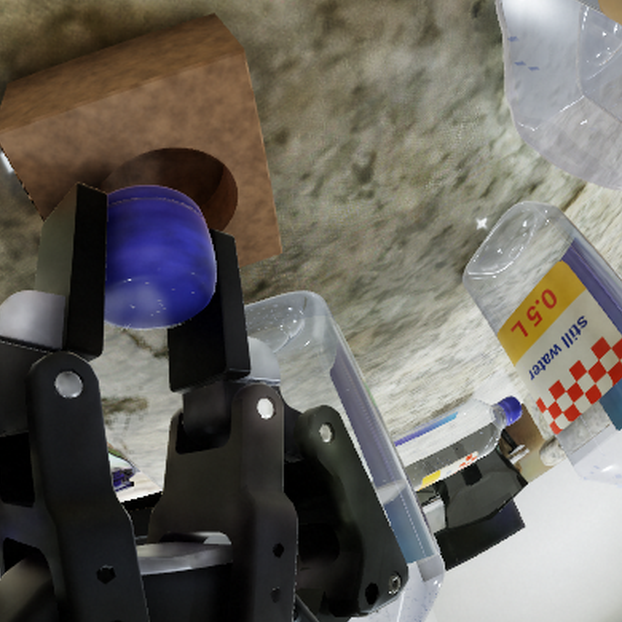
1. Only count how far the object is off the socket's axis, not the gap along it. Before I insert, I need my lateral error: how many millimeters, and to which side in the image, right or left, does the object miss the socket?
7 mm, left

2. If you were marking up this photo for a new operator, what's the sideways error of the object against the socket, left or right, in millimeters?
Left, 7 mm

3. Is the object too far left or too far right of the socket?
left

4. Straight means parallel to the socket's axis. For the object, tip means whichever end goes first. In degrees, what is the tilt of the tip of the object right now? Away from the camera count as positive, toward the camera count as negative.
-8°

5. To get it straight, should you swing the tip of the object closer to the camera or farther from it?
farther

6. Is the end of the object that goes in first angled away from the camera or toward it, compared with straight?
toward

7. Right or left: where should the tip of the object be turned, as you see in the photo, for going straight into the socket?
left

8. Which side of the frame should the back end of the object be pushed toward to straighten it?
Right

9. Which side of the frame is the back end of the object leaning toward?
Left
